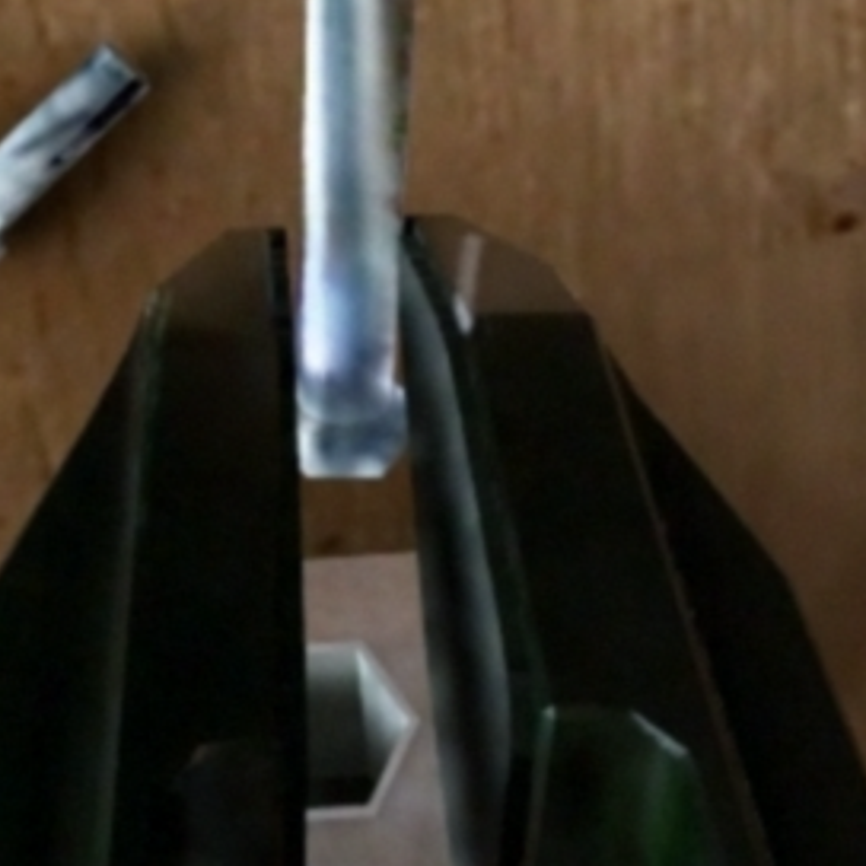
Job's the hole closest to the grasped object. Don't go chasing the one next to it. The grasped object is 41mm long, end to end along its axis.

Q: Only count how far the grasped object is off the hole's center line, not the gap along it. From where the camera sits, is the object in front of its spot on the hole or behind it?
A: behind
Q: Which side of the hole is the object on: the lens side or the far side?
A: the far side
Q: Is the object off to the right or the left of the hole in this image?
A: The right
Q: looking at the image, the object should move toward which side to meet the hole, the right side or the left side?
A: the left side
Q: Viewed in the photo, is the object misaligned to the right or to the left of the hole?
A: Right
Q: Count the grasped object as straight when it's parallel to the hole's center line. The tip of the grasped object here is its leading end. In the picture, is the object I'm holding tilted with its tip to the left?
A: Yes
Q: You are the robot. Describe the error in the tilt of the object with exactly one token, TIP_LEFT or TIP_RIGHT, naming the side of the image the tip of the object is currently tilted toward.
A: TIP_LEFT
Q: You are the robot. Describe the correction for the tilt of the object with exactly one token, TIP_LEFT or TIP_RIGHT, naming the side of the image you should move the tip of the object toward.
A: TIP_RIGHT
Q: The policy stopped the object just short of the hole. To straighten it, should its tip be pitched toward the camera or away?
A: Its tip should be pitched away from the camera.
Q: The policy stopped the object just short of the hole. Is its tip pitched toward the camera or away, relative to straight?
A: Its tip is pitched toward the camera.
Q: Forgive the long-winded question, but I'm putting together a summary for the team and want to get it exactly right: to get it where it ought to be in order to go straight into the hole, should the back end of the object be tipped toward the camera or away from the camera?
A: Toward
